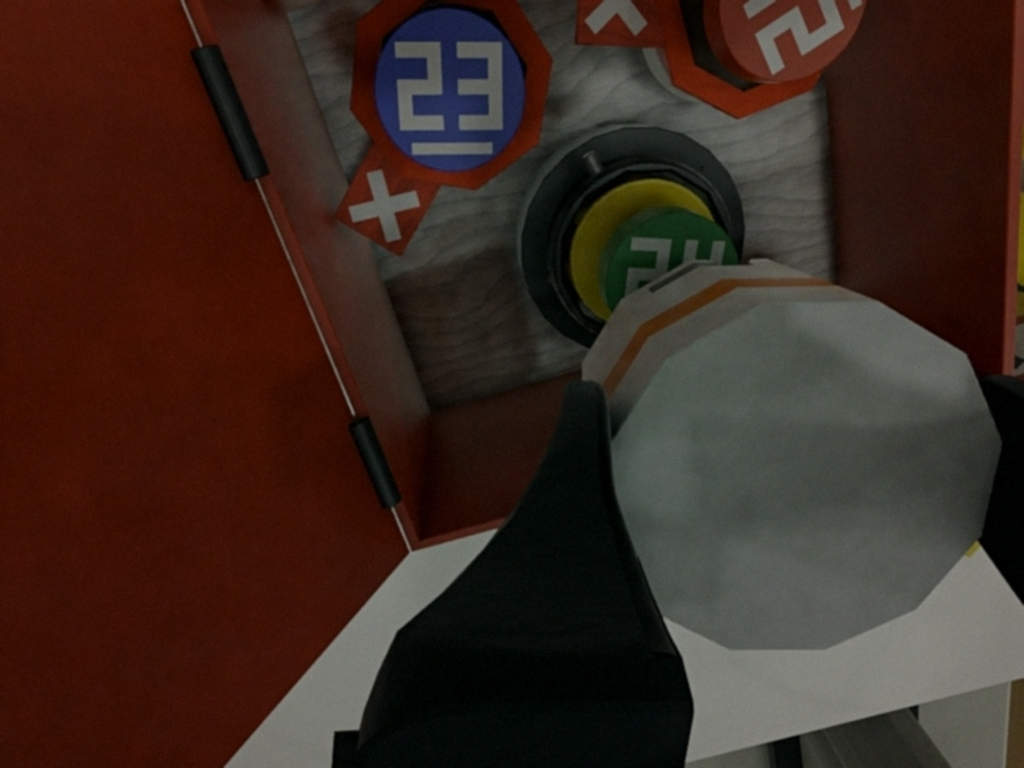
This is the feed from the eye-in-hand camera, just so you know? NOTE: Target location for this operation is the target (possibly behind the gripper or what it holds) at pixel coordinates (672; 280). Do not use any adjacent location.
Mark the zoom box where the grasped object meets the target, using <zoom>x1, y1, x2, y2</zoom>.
<zoom>470, 80, 970, 580</zoom>
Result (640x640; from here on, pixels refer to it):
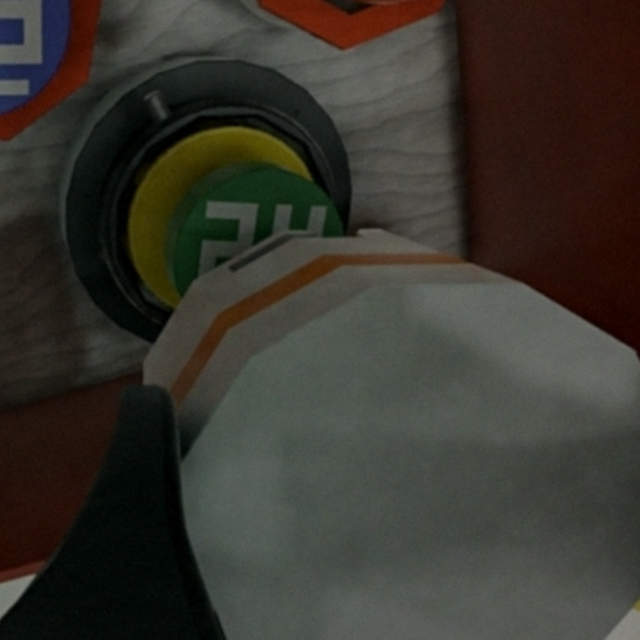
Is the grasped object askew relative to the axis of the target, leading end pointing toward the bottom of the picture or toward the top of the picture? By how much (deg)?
down, 5°
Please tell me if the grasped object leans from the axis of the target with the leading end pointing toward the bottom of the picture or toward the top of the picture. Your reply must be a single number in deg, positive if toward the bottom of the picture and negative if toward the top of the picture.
5
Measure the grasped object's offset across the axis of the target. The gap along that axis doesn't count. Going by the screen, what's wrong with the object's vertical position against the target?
It's low
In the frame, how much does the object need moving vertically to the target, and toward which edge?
22 mm, toward the top edge
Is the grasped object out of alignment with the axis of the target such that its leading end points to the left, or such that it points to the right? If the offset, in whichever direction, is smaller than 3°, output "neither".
right
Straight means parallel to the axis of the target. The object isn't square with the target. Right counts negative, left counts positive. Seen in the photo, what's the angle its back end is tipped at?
5°
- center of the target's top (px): (259, 257)
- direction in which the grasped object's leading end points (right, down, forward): [0.02, -0.31, 0.95]
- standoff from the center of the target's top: 20 mm
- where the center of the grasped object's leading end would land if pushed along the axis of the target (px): (280, 363)
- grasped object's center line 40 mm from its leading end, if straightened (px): (419, 523)
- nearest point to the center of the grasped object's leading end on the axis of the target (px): (293, 286)
